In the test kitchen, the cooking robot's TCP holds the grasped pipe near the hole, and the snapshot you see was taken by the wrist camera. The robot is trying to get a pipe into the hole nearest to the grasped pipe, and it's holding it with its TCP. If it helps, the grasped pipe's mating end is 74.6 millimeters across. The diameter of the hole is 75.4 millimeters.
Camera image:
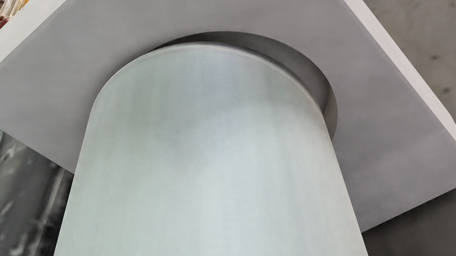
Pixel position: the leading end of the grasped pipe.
(207, 143)
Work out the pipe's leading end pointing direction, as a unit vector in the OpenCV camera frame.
[-0.04, -0.61, 0.79]
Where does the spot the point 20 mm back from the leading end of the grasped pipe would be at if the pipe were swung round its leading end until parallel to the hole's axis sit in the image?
(208, 192)
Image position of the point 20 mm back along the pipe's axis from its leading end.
(208, 188)
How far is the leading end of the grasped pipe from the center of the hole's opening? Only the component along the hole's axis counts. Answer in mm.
6.9 mm
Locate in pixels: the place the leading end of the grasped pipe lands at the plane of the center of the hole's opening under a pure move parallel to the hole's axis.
(206, 129)
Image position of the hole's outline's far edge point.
(225, 202)
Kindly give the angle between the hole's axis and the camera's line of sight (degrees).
43
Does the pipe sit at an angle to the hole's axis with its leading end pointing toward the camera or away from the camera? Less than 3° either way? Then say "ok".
away
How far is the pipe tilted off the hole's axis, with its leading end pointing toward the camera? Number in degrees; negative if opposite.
-5
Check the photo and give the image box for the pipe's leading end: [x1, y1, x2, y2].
[87, 39, 324, 223]
